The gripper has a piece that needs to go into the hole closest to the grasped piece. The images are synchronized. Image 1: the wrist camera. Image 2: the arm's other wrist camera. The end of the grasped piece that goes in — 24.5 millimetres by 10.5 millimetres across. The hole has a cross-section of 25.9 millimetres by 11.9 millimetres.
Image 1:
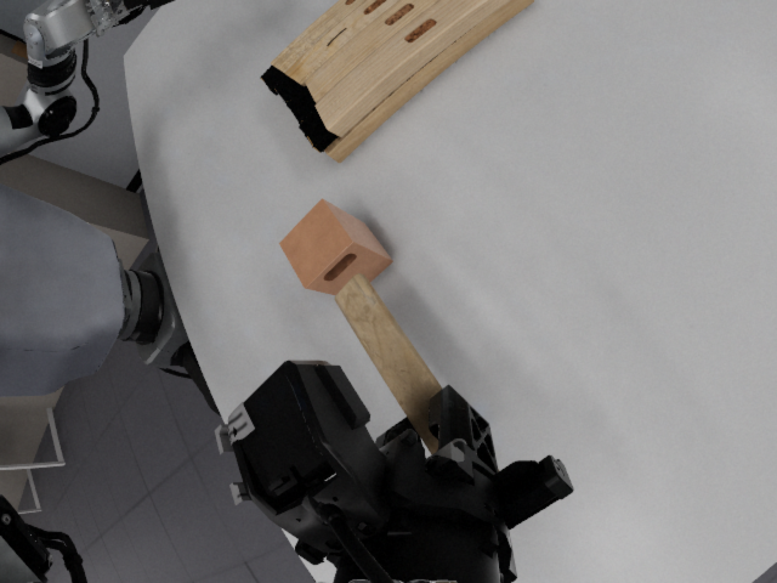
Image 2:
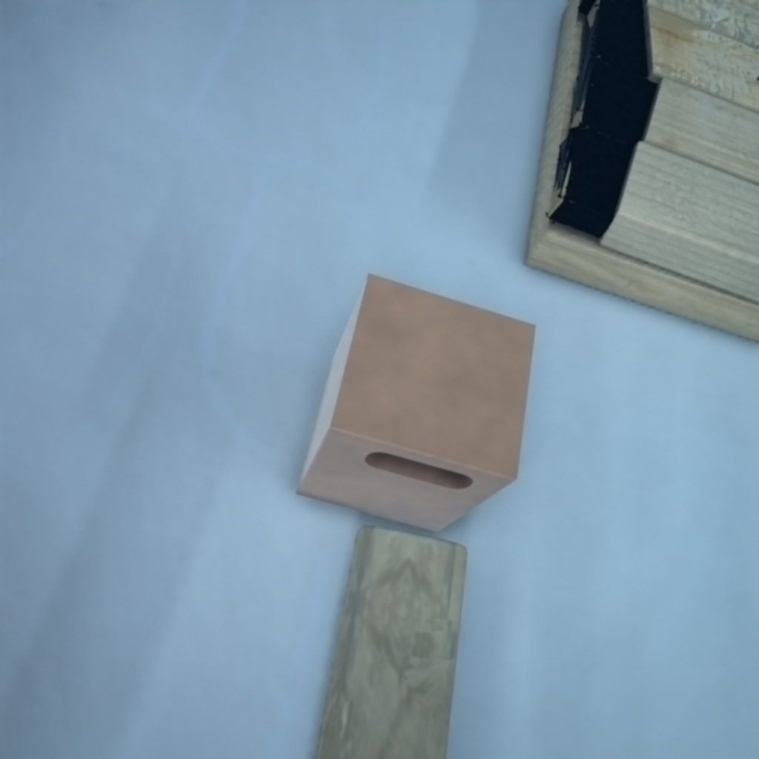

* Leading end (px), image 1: (349, 286)
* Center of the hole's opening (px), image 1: (340, 267)
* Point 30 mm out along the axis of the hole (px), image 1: (363, 303)
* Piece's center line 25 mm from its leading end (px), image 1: (369, 318)
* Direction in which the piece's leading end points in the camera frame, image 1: [-0.51, -0.73, 0.45]
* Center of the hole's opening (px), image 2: (418, 471)
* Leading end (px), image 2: (412, 539)
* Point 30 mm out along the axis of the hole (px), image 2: (394, 599)
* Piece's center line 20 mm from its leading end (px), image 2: (398, 633)
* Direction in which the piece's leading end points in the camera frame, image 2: [0.17, -0.85, 0.50]
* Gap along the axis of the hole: 17.6 mm
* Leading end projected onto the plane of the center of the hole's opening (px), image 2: (425, 464)
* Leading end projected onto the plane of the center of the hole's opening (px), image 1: (335, 265)
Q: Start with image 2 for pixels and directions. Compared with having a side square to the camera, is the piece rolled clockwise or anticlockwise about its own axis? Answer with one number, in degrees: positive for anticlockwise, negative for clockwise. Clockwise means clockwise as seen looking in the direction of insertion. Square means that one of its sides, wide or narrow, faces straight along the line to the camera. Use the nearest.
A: -8
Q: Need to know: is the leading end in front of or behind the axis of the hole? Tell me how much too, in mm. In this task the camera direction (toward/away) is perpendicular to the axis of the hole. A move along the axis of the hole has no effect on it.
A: 5.6 mm in front
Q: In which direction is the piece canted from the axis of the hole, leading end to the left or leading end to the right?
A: Left
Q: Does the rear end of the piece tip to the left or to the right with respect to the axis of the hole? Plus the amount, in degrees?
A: 2° right
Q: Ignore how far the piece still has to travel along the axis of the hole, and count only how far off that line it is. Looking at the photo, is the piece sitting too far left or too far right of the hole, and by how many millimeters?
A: Too far right, 1.4 mm
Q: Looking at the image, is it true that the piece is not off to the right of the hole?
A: No
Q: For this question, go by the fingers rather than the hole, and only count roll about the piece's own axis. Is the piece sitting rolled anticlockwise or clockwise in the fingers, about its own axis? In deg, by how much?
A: 6° anticlockwise
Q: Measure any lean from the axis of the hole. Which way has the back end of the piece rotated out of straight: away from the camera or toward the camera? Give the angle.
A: Toward the camera, 4°
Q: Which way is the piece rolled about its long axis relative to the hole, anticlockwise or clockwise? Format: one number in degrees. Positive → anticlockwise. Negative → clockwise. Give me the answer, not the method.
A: 6
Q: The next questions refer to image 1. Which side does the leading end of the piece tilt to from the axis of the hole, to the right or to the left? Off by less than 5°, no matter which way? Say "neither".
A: neither
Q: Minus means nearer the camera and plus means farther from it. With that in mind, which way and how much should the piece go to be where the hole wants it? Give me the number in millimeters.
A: +5.4 mm
